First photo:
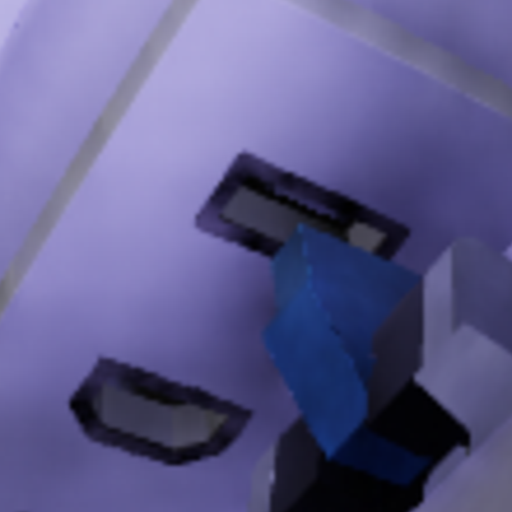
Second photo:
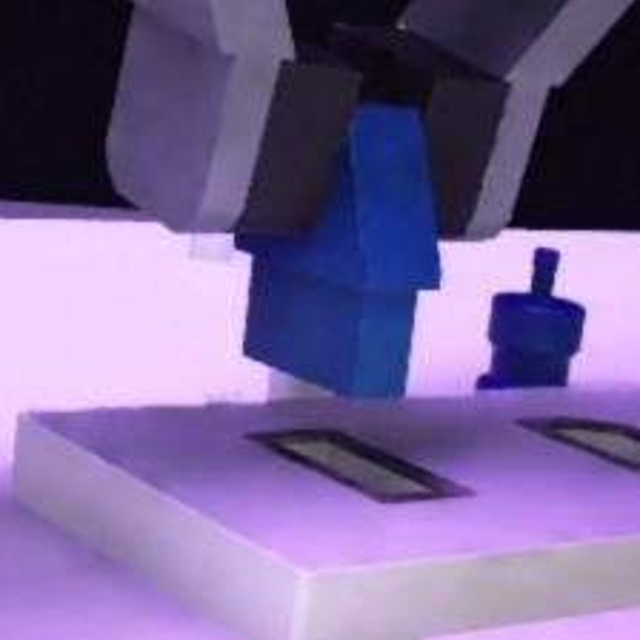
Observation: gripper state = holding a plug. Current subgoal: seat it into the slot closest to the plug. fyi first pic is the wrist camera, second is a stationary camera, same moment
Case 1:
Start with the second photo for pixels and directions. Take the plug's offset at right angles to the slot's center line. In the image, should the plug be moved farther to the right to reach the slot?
Yes

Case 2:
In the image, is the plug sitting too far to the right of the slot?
No

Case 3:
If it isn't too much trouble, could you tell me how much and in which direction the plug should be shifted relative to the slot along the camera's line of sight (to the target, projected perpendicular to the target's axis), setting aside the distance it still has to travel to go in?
2.3 mm toward the camera

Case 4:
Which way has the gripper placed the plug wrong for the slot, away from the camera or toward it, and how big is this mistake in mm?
Away from the camera, 2.3 mm.
